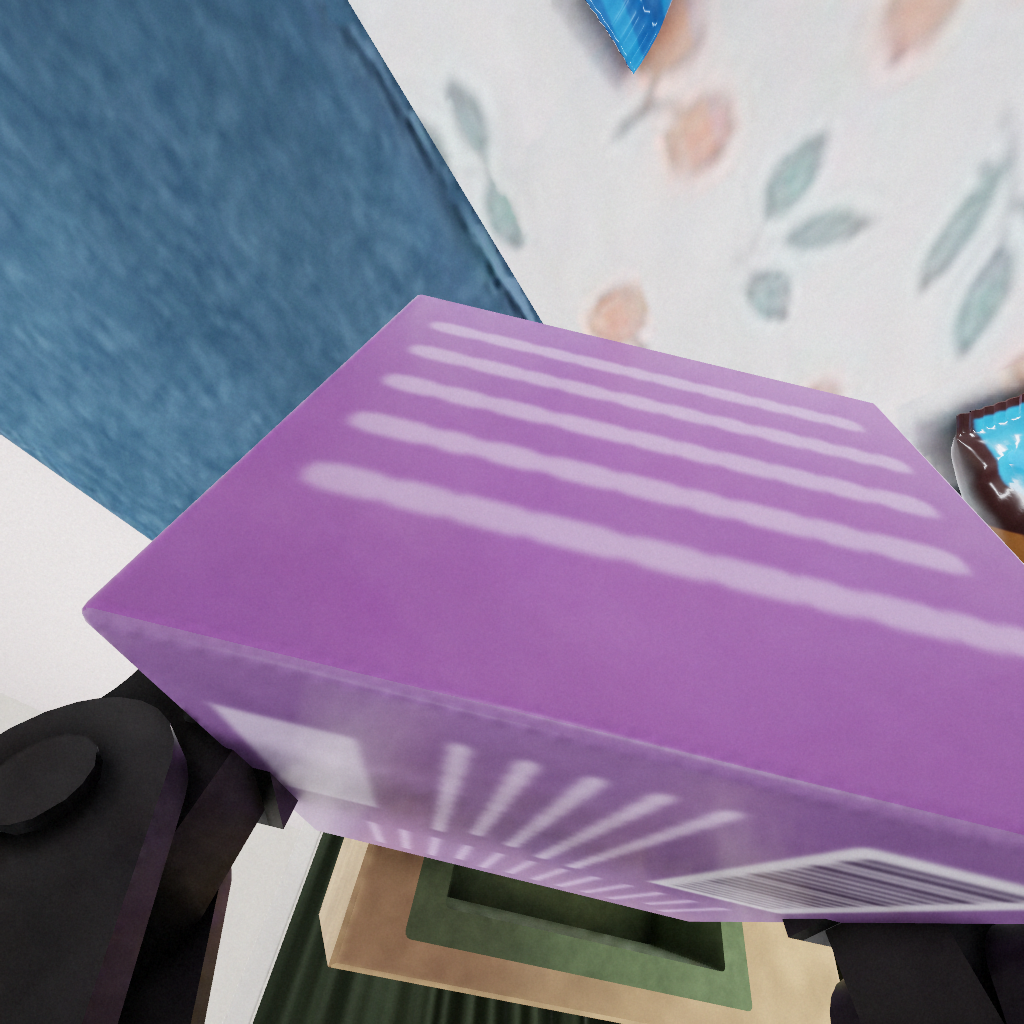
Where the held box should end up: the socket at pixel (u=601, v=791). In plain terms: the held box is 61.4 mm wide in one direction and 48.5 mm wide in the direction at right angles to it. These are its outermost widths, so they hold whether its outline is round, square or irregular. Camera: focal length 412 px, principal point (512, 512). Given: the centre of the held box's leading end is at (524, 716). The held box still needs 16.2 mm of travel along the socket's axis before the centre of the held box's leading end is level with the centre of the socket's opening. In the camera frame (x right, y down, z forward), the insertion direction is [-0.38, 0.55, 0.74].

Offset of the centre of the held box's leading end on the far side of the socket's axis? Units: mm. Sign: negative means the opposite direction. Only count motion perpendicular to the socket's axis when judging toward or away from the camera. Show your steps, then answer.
Leading end at (524, 716), socket at (601, 791)
Gap along the axis ≈ 16.2 mm
Pushed straight in, it lands at (495, 729)
Its miss has a component of 91.4 px towards the camera
Scale that way ≈ 3.87 px/mm
Offset = 91.4 / 3.87 = 23.6 mm
Final answer: -23.6
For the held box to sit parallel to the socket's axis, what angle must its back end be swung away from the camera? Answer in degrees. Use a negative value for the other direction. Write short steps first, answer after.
Leading end at (524, 716)
50 mm back along its center line: (605, 565)
If it were straight, that would be at (709, 634)
The difference has a component of 63.1 px towards the camera
At about 6.82 px/mm, that's 63.1 / 6.82 = 9.3 mm
Its back end leans asin(9.3 / 50) = 11° that way, so its leading end points away from the camera
Final answer: +11
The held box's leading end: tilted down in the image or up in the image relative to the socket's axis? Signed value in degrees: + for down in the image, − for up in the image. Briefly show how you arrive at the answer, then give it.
Leading end at (524, 716)
50 mm back along its center line: (605, 565)
If it were straight, that would be at (709, 634)
The difference has a component of 83.1 px up in the image
At about 9.09 px/mm, that's 83.1 / 9.09 = 9.1 mm
Its back end leans asin(9.1 / 50) = 10° that way, so its leading end points down in the image
Final answer: +10
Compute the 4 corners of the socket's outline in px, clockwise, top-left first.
(501, 646), (700, 718), (725, 972), (444, 907)
